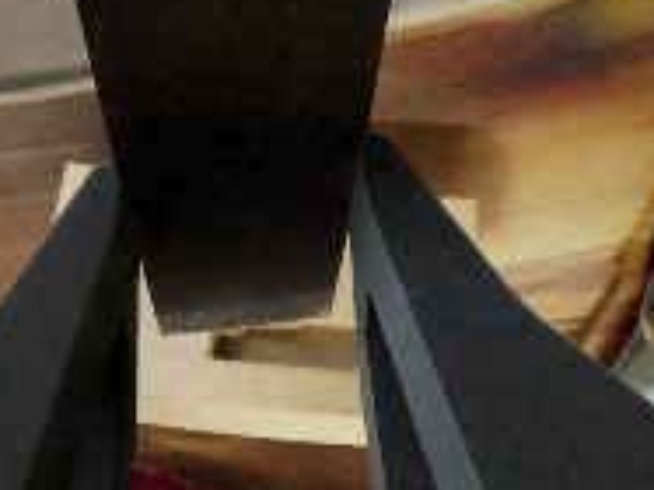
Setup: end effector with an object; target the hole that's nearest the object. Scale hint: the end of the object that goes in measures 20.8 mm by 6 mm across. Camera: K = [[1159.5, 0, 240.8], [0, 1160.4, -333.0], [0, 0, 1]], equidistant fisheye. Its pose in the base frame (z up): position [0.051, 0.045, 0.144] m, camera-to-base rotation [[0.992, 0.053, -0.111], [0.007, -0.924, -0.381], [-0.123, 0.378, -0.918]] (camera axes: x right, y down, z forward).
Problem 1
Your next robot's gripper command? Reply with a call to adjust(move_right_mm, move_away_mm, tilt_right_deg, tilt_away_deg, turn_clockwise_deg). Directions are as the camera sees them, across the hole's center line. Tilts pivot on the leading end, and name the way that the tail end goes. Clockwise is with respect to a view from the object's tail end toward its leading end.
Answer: adjust(5.1, 5.2, -1, 0, 15)
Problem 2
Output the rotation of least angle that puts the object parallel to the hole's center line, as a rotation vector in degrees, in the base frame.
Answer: [0, 0, 1]
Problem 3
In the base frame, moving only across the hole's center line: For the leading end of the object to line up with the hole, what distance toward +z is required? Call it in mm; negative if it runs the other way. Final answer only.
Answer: -5.6
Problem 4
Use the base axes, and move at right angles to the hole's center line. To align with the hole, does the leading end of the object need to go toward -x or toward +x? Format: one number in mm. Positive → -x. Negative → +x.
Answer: -4.3
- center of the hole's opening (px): (282, 343)
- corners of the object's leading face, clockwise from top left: (155, 292), (322, 272), (331, 316), (160, 337)
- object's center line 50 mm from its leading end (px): (239, 122)
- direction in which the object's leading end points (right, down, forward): [0.01, 0.77, 0.64]
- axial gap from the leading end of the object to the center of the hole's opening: 34.2 mm
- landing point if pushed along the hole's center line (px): (249, 377)
